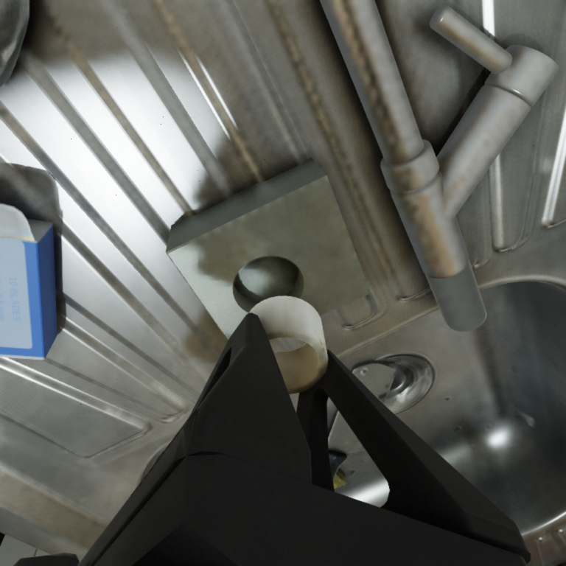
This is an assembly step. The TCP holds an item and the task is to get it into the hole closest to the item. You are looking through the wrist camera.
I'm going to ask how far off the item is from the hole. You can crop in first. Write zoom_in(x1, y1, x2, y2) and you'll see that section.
zoom_in(210, 230, 370, 390)
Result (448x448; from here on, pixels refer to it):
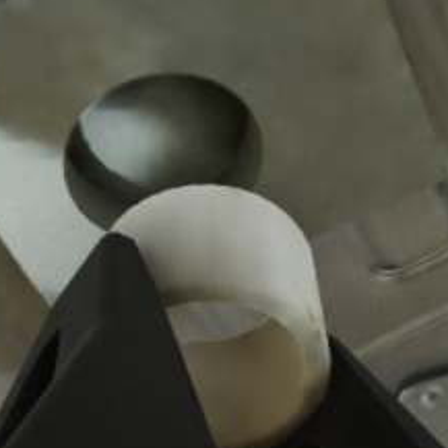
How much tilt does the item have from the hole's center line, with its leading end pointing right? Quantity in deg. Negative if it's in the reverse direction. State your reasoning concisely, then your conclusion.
Leading end at (203, 271)
20 mm back along its center line: (208, 378)
If it were straight, that would be at (229, 375)
The difference has a component of 21.2 px left
At about 8.38 px/mm, that's 21.2 / 8.38 = 2.5 mm
Its rear end leans asin(2.5 / 20) = 7° that way, so its leading end points right
=> +7
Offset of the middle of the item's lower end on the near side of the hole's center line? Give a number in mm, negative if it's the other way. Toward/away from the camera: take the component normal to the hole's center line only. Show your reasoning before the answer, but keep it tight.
Leading end at (203, 271), hole at (164, 162)
Gap along the axis ≈ 27.8 mm
Pushed straight in, it lands at (176, 161)
Its miss has a component of 2.5 px to the far side
Scale that way ≈ 5.36 px/mm
Offset = 2.5 / 5.36 = 0.5 mm
=> -0.5
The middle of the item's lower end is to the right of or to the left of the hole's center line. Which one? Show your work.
Leading end at (203, 271), hole at (164, 162)
Gap along the axis ≈ 27.8 mm
Pushed straight in, it lands at (176, 161)
Its miss has a component of 11.4 px right
Scale that way ≈ 6.42 px/mm
Offset = 11.4 / 6.42 = 1.8 mm
=> Right
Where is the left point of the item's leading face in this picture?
(97, 289)
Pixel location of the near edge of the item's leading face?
(182, 183)
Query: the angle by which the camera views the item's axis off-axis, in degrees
39
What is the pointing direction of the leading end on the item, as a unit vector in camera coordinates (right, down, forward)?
[-0.03, -0.54, 0.84]
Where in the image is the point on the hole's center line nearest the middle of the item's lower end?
(190, 272)
